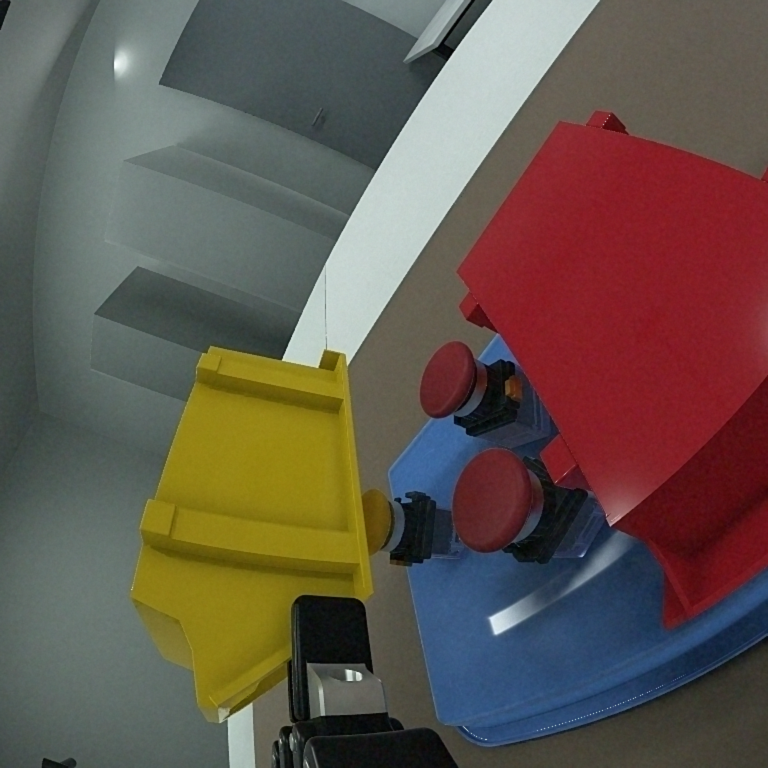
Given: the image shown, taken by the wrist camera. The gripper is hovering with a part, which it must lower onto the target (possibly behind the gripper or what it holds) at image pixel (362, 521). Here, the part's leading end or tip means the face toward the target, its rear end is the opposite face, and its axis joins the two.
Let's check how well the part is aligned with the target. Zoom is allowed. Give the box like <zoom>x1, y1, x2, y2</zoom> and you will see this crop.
<zoom>80, 328, 520, 768</zoom>
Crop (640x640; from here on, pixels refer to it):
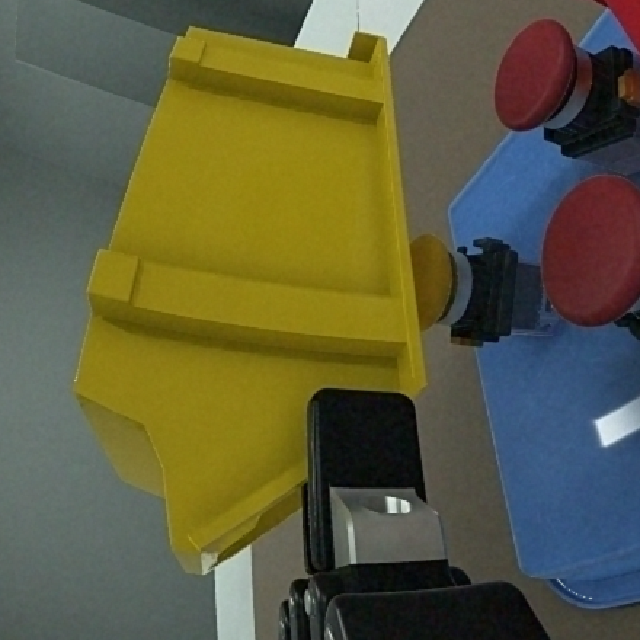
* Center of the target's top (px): [411, 282]
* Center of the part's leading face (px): [355, 266]
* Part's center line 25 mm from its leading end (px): [288, 256]
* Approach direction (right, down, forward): [0.86, 0.31, 0.41]
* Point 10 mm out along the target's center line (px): [388, 277]
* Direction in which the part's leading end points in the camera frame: [0.93, 0.20, 0.31]
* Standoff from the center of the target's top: 24 mm
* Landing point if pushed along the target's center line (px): [414, 277]
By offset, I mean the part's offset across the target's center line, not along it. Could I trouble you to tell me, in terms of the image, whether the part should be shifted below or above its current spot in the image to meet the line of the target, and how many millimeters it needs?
Below, 2 mm
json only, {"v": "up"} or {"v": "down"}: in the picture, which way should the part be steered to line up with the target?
{"v": "down"}
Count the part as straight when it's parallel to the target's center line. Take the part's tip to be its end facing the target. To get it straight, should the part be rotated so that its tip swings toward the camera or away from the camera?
Away from the camera
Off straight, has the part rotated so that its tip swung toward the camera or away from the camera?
Toward the camera
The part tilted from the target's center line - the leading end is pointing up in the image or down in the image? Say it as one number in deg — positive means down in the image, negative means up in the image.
-4
